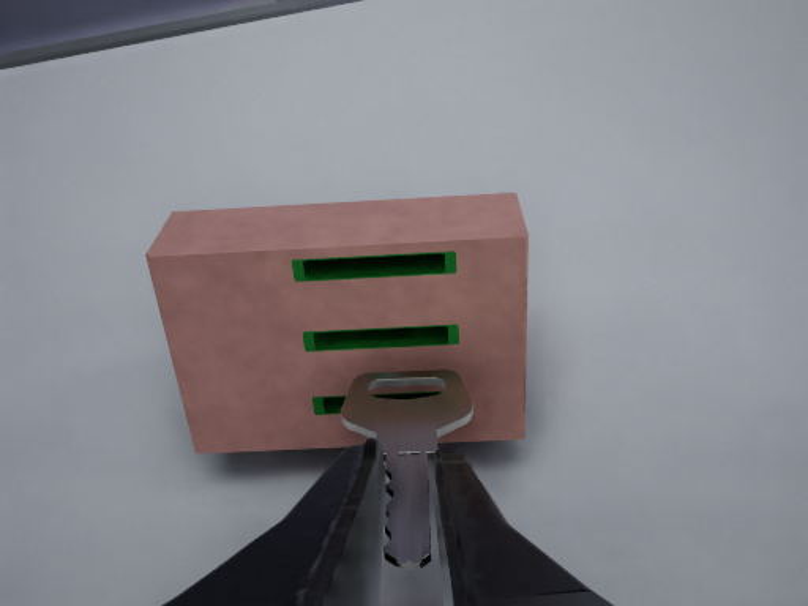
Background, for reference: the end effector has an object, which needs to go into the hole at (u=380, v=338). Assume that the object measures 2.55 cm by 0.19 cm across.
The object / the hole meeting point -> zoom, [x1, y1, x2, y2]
[120, 206, 520, 606]
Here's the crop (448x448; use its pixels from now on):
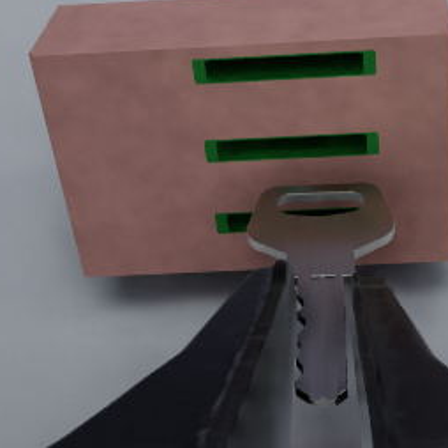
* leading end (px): (320,188)
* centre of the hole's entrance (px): (291,147)
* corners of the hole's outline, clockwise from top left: (215,141), (366,133), (367,153), (218,160)
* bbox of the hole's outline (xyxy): [215, 133, 367, 160]
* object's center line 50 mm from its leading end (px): (320,401)
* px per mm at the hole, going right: 5.4
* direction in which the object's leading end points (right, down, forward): [0.00, -0.50, 0.86]
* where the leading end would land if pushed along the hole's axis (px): (320,172)
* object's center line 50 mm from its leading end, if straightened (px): (319,403)
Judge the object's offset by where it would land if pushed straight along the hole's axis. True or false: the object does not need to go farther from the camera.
True
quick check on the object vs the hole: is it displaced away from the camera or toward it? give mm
away from the camera, 5.4 mm
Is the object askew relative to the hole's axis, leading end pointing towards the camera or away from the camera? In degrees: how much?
0°
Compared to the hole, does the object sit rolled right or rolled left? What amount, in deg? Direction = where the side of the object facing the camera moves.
right, 1°
